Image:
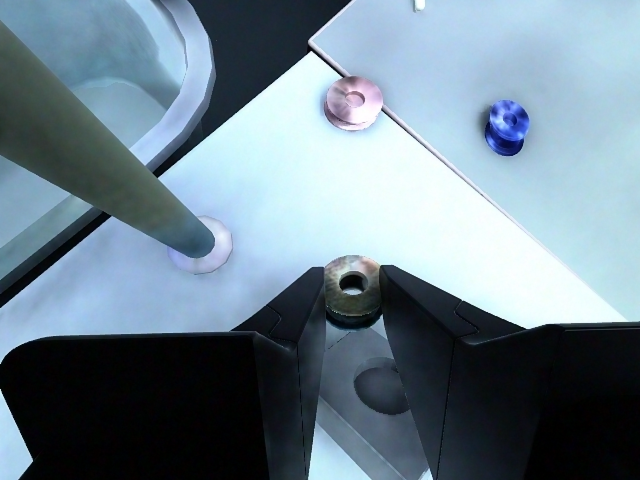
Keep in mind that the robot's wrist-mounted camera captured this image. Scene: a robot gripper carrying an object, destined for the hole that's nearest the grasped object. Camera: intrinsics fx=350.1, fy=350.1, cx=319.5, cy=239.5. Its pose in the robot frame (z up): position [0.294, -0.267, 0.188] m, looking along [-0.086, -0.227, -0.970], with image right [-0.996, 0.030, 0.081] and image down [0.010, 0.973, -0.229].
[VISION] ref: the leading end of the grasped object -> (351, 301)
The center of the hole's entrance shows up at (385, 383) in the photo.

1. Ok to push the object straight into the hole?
Not yet. Tilt the object's back end 3 degrees to the right and 18 degrees further from the camera, pivoting on its leading end. Shift the object 16.9 mm to the right and 4.4 mm nearer to the camera. Then push it straight in.
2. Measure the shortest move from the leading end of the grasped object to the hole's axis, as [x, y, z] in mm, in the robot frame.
[-14.5, 7.0, 6.6]
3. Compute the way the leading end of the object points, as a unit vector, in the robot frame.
[-0.14, 0.45, -0.88]
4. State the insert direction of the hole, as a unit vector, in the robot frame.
[0.00, 0.69, -0.73]
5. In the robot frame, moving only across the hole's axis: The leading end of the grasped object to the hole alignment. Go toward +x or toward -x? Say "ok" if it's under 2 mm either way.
-x
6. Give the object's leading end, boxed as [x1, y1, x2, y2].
[318, 274, 385, 332]
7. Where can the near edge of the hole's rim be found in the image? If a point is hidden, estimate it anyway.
(382, 414)
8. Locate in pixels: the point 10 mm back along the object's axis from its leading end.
(351, 285)
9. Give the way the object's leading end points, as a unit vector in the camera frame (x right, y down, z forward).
[0.09, 0.64, 0.77]
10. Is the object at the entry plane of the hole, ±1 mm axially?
No
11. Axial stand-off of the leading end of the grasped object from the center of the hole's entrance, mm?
33.2 mm
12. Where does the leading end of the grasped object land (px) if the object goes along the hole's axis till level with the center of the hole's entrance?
(344, 363)
